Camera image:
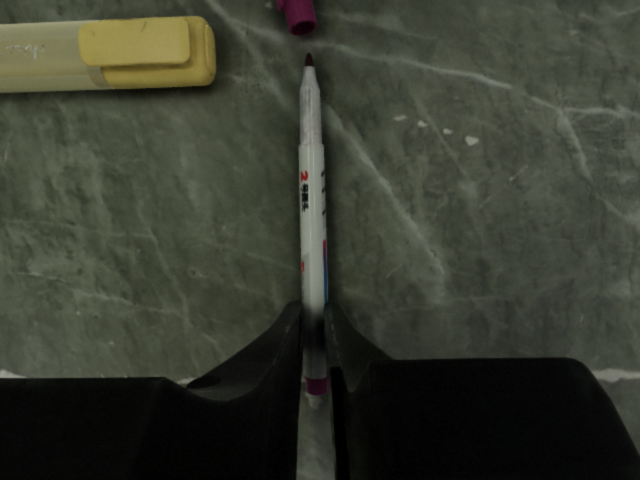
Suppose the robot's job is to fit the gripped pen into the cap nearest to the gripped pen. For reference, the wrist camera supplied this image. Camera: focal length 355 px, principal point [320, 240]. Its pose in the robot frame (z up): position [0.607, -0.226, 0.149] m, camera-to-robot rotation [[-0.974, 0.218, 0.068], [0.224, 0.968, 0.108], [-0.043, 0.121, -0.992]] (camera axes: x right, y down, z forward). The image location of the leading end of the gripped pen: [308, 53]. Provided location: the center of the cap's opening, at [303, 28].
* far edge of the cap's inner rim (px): [304, 33]
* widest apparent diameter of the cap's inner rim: 25 px
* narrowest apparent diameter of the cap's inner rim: 12 px
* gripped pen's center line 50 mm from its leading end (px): [312, 183]
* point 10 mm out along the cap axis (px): [309, 55]
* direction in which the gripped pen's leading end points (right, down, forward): [-0.02, -1.00, -0.08]
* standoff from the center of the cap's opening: 8.4 mm
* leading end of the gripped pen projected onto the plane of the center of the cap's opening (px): [303, 30]
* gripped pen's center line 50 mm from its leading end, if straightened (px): [337, 180]
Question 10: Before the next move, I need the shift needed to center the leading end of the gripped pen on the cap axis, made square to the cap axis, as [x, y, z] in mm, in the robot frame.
[0.0, 0.0, 1.9]
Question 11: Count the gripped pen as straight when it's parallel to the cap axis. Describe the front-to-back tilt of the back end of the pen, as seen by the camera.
Leaning toward the camera
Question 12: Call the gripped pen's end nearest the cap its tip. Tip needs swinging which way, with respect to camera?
Toward the camera.
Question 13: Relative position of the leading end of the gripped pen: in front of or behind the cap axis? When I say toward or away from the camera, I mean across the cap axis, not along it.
behind
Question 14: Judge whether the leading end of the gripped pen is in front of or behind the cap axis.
behind
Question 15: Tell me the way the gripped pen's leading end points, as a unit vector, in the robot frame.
[-0.20, -0.98, -0.04]
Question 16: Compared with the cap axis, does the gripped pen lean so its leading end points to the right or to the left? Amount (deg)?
right, 11°
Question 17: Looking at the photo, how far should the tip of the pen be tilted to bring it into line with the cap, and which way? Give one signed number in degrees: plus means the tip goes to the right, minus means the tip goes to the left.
-11°
